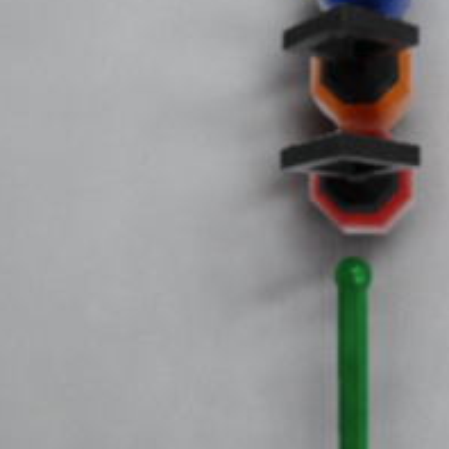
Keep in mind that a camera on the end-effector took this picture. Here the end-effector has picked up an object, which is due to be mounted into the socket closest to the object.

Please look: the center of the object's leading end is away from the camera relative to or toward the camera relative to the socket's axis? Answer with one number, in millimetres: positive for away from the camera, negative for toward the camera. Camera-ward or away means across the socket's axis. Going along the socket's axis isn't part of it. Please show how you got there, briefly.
Leading end at [352, 255], socket at [350, 46]
Gap along the axis ≈ 28.9 mm
Pushed straight in, it lands at [352, 54]
Its miss has a component of 7.1 px away from the camera
Scale that way ≈ 2.3 px/mm
Offset = 7.1 / 2.3 = 3.1 mm
=> 3.1
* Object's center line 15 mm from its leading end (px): [353, 365]
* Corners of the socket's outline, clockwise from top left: [307, 48], [345, 32], [393, 45], [354, 60]
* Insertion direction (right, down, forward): [-0.01, -1.00, -0.03]
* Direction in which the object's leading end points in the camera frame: [-0.01, -1.00, 0.02]
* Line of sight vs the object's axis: 83 degrees
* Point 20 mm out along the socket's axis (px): [349, 188]
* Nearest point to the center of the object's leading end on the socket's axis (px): [350, 254]
